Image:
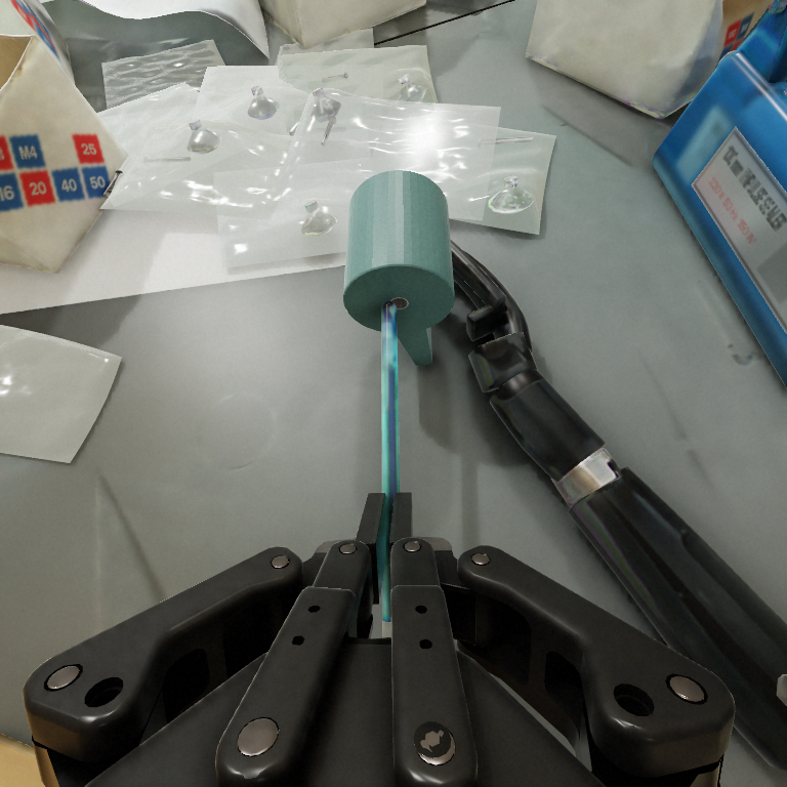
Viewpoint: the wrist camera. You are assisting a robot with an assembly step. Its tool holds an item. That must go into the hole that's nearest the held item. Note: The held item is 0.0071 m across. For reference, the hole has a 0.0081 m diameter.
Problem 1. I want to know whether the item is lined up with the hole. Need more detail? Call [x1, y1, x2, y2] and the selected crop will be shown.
[350, 270, 460, 380]
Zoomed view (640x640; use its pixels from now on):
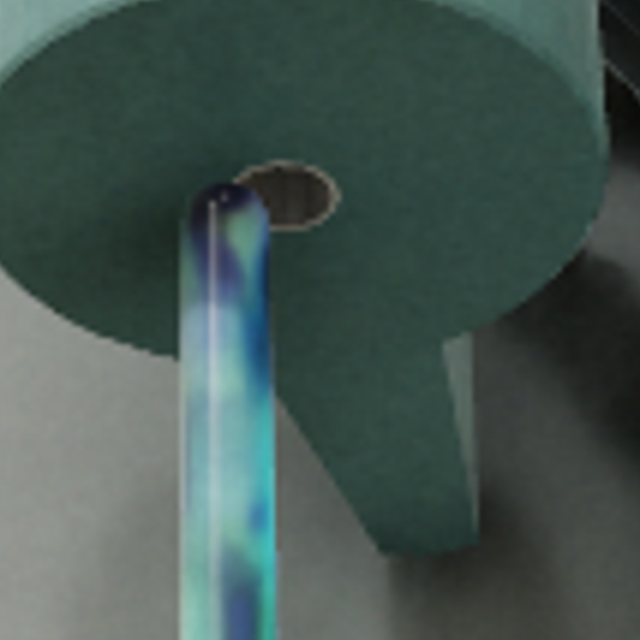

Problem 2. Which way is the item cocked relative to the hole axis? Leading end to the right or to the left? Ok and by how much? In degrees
left, 1°

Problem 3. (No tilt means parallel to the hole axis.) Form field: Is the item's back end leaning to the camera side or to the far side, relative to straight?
The back end leans 5° to the far side.

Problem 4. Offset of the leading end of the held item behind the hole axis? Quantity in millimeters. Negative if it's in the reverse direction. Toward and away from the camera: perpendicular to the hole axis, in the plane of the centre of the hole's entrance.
0

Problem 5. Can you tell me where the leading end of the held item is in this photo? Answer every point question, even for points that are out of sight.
[224, 200]

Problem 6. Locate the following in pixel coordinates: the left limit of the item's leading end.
[182, 201]

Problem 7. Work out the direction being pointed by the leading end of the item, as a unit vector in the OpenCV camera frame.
[-0.01, -0.94, 0.34]

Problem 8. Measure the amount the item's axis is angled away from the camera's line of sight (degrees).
58°

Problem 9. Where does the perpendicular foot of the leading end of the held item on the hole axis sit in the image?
[282, 200]

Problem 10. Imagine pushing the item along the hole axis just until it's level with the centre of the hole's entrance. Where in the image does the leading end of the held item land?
[225, 197]

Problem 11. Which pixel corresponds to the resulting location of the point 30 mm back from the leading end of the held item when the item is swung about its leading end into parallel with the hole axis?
[222, 522]
